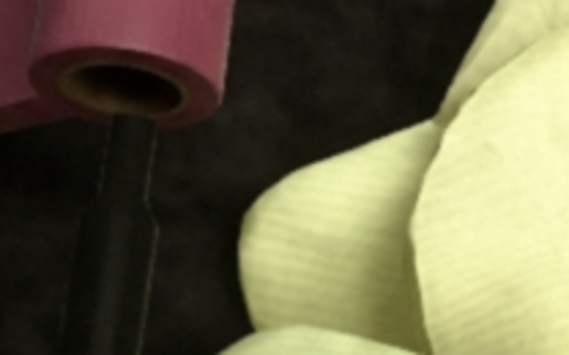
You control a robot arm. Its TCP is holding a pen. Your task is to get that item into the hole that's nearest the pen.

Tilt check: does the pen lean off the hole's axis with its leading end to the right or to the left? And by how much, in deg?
0°
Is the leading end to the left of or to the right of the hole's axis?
right
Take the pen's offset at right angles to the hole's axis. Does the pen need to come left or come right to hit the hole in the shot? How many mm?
Left, 2 mm
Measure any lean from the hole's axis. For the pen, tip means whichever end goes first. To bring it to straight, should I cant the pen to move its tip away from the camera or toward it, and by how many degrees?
Tip away from the camera, 8°
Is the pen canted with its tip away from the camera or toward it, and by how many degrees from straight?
Tip toward the camera, 8°
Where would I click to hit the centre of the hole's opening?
(123, 91)
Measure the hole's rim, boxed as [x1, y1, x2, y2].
[65, 64, 182, 115]
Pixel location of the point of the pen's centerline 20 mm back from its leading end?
(109, 277)
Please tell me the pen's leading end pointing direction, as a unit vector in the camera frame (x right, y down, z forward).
[0.15, -0.98, 0.14]
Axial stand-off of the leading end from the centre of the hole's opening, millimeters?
5 mm
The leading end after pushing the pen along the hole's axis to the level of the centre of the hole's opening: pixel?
(138, 87)
